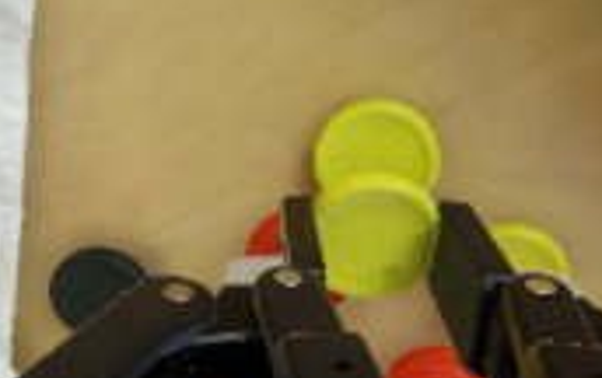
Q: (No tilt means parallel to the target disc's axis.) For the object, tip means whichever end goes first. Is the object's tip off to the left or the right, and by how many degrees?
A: The left, 6°

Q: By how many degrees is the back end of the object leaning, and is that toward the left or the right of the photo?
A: 6°, toward the right.

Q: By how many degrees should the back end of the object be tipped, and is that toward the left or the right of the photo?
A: 6°, toward the left.

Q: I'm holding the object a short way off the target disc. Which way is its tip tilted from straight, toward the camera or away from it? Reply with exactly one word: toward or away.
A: toward

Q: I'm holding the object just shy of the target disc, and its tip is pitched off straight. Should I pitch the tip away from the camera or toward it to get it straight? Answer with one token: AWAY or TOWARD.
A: AWAY

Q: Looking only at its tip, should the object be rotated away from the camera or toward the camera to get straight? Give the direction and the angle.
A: Away from the camera, 6°

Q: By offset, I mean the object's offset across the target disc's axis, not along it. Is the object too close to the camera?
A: No.

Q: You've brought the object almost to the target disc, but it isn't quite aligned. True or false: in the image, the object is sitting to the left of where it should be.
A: True

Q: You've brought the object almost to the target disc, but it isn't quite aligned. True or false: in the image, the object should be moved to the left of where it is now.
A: False

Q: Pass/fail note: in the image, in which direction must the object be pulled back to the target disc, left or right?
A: Right
